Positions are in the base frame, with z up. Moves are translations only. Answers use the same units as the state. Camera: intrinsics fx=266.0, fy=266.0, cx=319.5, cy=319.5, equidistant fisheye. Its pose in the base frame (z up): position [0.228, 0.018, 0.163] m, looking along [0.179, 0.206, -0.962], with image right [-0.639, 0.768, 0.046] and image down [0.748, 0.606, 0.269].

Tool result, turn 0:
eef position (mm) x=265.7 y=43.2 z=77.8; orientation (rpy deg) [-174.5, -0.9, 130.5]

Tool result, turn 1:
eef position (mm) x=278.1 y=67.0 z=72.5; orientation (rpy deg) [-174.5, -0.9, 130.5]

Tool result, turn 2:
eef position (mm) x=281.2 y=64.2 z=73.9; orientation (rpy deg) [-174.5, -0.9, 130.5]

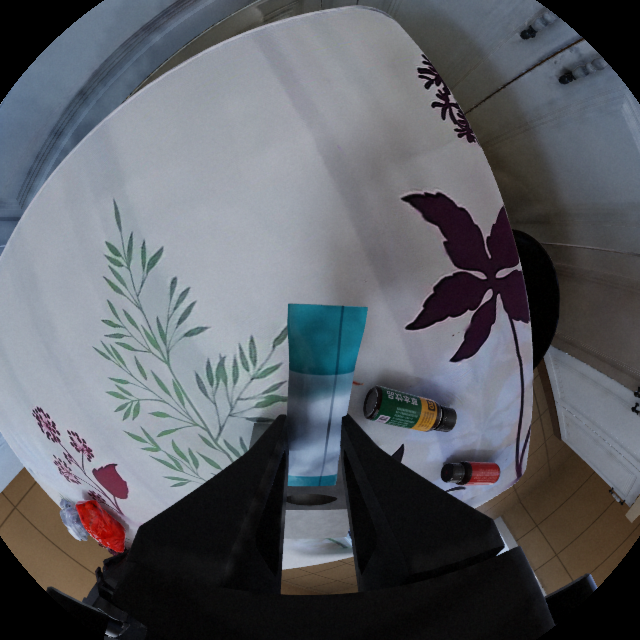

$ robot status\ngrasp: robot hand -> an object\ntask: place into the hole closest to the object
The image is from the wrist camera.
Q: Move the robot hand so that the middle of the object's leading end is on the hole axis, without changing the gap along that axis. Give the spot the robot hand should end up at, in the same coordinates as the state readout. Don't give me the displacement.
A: x=280.7 y=64.9 z=71.0

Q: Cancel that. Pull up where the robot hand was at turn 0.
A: x=265.7 y=43.2 z=77.8

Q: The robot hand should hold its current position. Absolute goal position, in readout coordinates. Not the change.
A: x=281.2 y=64.2 z=73.9
